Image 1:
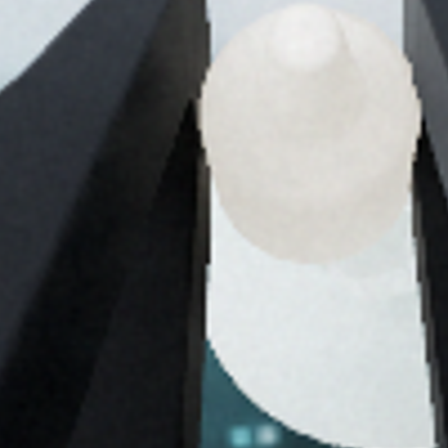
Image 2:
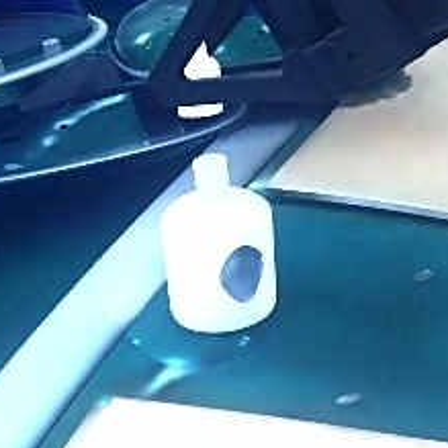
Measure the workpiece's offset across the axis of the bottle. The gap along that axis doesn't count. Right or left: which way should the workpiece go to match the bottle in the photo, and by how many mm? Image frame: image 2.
Right, 1.3 mm

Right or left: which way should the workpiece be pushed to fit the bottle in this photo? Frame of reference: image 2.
It should be pushed to the right.

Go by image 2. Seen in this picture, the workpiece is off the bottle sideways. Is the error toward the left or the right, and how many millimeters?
Toward the left, 1.3 mm

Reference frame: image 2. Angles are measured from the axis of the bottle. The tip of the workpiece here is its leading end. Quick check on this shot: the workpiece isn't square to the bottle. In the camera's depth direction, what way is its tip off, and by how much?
Toward the camera, 5°

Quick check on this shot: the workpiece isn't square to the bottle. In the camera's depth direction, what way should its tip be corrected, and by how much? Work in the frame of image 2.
Away from the camera, 5°

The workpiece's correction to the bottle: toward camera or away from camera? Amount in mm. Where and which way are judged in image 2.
Away from camera, 2.0 mm.

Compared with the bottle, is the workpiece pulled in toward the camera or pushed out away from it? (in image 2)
Pulled in
